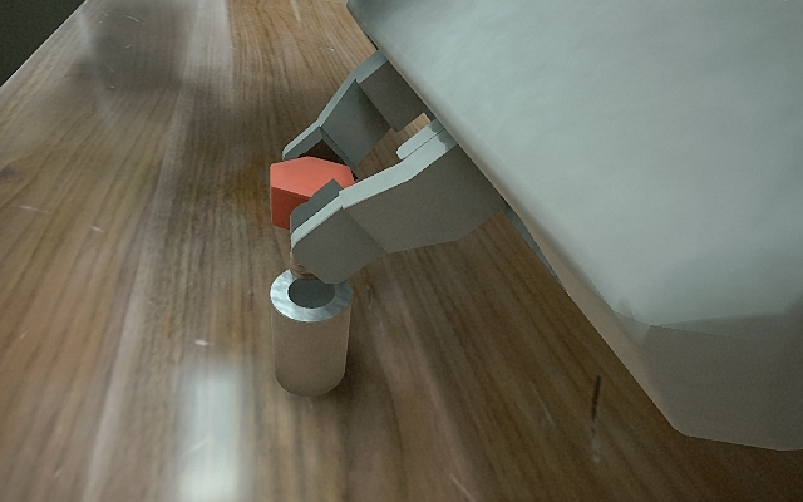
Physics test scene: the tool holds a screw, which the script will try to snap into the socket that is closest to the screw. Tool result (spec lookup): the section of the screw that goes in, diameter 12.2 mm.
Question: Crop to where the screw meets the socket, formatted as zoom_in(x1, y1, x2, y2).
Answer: zoom_in(220, 160, 410, 350)
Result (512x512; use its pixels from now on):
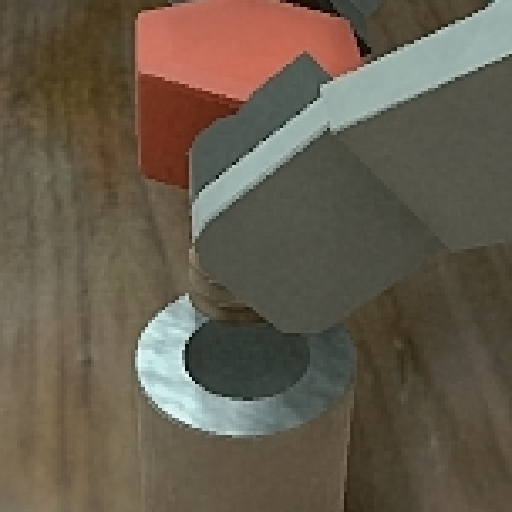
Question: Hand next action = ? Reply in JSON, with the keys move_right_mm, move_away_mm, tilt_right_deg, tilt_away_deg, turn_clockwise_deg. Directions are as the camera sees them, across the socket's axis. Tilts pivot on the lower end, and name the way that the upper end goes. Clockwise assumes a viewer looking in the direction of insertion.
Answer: {"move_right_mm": 0.9, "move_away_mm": -6.2, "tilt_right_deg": -1, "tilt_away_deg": -4, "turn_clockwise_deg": 0}
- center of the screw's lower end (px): (240,299)
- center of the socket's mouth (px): (247,354)
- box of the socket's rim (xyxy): [182, 311, 310, 400]
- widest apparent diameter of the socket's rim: 128 px
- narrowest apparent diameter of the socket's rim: 89 px
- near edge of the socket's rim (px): (246,400)
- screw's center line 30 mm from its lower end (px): (249,78)
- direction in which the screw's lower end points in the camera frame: [-0.15, 0.81, 0.57]
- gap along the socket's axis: 3.0 mm
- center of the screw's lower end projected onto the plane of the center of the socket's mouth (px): (240,317)
